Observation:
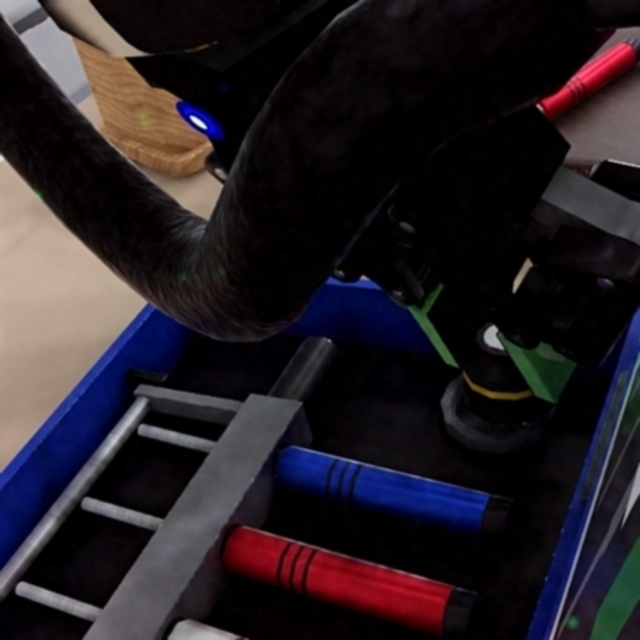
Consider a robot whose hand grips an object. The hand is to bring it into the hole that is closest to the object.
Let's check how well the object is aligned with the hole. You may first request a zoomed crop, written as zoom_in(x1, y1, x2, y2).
zoom_in(410, 310, 640, 540)
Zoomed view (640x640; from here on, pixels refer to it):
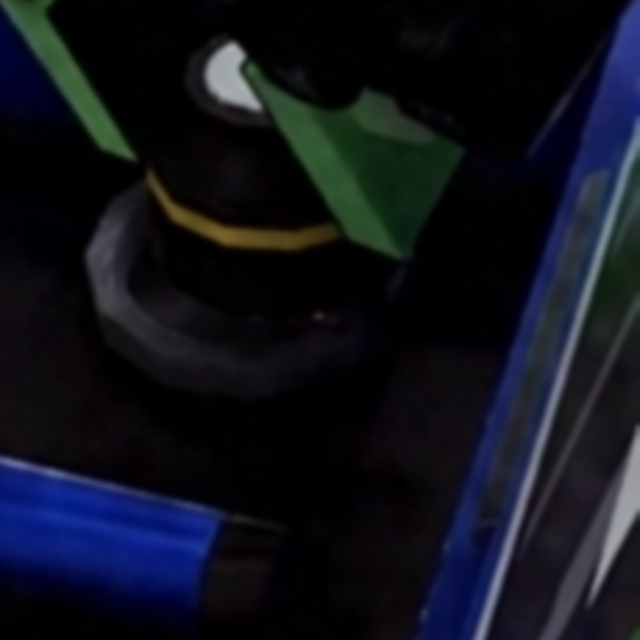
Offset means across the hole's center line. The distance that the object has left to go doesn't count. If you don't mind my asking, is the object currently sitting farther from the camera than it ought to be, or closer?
closer
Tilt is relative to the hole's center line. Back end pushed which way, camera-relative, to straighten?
Toward the camera.
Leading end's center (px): [278, 246]
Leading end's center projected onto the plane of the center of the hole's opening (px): [282, 280]
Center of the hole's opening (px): [248, 248]
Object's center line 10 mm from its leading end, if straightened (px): [270, 183]
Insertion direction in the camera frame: [0.20, 0.77, 0.60]
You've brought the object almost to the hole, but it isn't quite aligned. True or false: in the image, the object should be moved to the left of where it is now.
True
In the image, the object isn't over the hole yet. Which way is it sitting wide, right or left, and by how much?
Right, 3.6 mm
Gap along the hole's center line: 5.4 mm
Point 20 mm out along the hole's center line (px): [231, 122]
